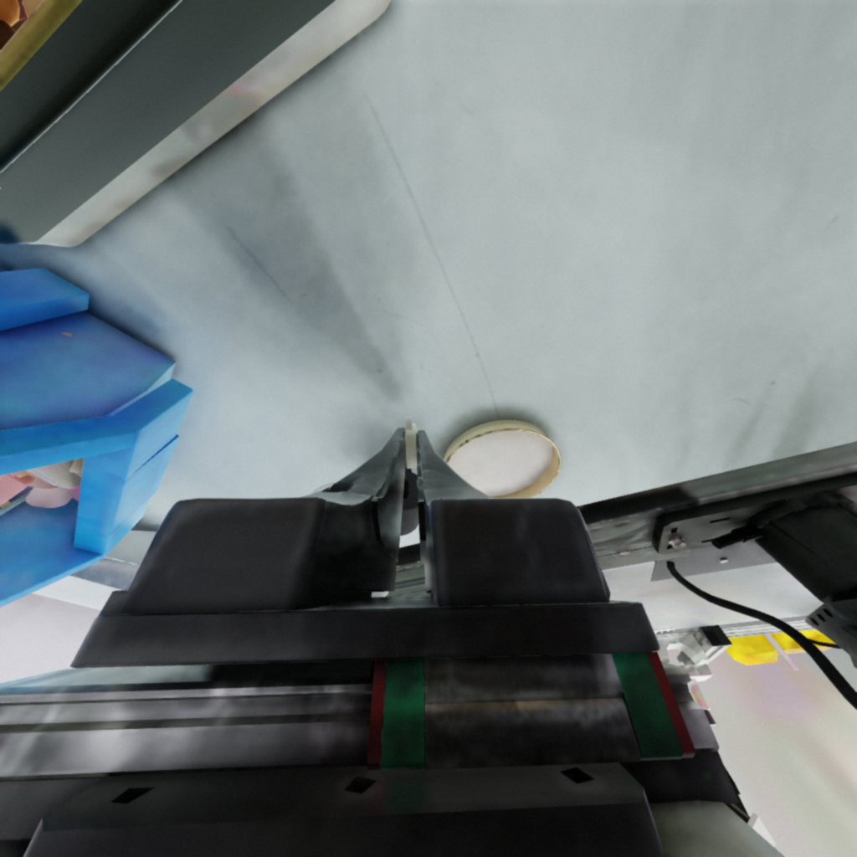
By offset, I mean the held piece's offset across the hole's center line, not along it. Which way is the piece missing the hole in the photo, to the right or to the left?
It's missing it to the right.
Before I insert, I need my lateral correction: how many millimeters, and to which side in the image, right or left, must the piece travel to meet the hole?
2.6 mm, left
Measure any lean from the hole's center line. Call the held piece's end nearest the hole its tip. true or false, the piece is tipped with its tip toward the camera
true
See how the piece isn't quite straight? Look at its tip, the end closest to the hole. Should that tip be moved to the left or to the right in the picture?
Left
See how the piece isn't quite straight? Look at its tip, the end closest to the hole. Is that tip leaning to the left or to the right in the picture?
Right
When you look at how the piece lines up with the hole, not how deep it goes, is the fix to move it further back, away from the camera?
No
